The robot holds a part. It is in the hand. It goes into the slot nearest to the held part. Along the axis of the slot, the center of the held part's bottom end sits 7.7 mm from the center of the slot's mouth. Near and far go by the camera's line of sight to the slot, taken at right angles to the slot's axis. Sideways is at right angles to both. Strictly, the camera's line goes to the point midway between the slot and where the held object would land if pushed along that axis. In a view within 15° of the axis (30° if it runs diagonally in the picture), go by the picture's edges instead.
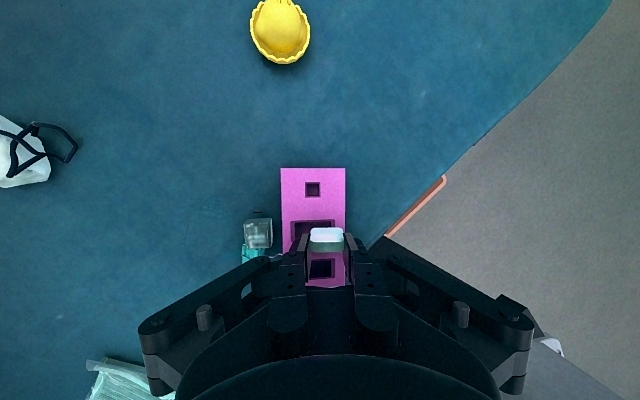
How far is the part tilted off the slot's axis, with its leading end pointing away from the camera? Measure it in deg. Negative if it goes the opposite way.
-8.1

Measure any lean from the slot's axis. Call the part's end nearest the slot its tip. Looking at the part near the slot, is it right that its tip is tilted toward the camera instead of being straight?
Yes

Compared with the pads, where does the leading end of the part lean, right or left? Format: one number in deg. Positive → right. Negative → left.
0.9

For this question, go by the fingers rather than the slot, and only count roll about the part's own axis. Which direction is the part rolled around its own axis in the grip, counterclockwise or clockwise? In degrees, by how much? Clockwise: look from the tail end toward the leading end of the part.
0.1° clockwise

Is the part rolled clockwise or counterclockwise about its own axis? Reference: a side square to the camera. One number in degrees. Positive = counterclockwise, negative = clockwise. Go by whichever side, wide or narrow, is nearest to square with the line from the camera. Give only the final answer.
0.4

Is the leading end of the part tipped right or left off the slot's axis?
Right

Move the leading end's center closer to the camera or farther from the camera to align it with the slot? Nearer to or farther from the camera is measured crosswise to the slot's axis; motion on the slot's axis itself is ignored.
Closer

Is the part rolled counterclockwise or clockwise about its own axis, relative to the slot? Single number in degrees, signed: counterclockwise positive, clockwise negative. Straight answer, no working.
2.0

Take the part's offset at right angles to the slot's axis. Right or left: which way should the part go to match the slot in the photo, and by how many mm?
Left, 9 mm

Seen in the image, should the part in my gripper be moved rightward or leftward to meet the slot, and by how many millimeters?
Leftward, 9 mm

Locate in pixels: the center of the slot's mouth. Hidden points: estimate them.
(313, 230)

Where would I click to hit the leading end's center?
(326, 232)

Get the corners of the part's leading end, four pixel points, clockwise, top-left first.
(311, 227), (341, 227), (341, 237), (311, 237)

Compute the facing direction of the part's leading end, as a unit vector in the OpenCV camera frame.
[0.03, -0.33, 0.94]

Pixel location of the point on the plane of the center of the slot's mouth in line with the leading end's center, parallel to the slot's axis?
(325, 230)
